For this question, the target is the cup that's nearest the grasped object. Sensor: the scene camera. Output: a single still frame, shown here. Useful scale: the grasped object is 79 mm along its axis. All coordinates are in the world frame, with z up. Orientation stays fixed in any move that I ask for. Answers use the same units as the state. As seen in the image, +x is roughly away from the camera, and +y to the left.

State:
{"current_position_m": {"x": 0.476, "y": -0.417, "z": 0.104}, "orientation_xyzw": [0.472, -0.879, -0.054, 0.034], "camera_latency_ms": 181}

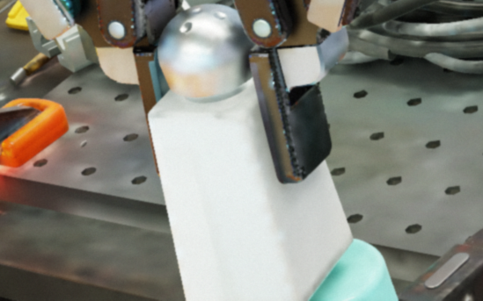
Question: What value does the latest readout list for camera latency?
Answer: 181 ms
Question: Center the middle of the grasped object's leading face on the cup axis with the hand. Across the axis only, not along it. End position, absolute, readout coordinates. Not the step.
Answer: {"x": 0.479, "y": -0.428, "z": 0.104}
